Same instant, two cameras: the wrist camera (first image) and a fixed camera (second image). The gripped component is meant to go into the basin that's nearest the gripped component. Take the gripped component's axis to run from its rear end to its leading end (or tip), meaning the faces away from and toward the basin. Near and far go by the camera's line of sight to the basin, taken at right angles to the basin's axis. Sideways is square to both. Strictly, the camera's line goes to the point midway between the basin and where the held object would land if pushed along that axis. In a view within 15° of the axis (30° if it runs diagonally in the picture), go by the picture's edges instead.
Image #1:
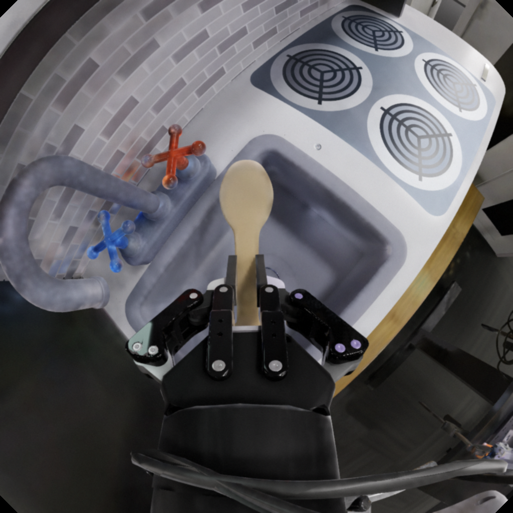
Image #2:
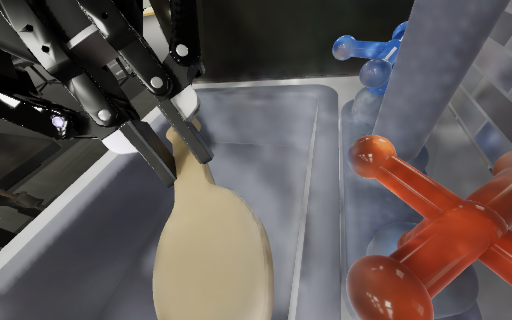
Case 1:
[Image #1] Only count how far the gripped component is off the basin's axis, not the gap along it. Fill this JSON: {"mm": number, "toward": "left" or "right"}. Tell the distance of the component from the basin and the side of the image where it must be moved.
{"mm": 3, "toward": "left"}

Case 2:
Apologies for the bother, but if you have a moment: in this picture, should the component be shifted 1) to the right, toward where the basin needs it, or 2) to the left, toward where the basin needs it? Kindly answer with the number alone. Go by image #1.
2

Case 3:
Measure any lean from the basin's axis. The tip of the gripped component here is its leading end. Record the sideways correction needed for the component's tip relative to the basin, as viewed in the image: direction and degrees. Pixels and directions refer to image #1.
Right, 11°

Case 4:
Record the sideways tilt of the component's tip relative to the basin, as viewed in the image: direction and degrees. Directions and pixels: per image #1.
Left, 11°

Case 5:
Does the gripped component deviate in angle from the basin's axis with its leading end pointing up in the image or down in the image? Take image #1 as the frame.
up

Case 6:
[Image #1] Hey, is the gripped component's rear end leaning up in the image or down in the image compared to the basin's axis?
down

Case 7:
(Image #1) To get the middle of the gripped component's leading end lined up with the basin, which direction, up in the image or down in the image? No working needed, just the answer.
down

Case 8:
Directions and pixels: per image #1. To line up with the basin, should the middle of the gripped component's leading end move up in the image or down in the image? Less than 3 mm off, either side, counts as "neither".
down

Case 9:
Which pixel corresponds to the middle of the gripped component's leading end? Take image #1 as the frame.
(250,257)

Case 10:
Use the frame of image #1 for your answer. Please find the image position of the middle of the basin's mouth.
(250,285)

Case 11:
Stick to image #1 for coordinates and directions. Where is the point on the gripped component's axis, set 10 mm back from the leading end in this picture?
(249,259)

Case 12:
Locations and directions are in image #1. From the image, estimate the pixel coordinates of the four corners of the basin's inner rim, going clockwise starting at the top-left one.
(266,141), (397,249), (235,414), (130,310)

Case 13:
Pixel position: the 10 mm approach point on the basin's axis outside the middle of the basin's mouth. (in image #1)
(247,287)

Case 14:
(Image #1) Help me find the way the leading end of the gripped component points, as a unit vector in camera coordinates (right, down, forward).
[-0.02, -0.12, 0.99]

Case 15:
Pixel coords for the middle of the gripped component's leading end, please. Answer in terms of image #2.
(194,182)

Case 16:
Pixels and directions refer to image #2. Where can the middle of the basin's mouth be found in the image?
(201,171)

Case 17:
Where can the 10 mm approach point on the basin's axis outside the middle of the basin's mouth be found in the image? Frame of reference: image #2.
(196,162)

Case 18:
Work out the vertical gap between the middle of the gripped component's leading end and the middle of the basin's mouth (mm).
18 mm

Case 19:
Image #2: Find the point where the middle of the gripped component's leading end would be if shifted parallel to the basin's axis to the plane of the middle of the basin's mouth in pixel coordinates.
(205,199)

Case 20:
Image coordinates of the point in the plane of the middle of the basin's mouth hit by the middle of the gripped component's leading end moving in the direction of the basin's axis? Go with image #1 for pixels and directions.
(253,257)

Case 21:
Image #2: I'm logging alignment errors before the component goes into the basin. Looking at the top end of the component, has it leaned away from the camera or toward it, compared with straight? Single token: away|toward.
away

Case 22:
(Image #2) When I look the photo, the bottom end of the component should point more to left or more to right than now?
left

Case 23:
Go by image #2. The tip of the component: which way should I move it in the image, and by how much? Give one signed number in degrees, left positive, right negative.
10°
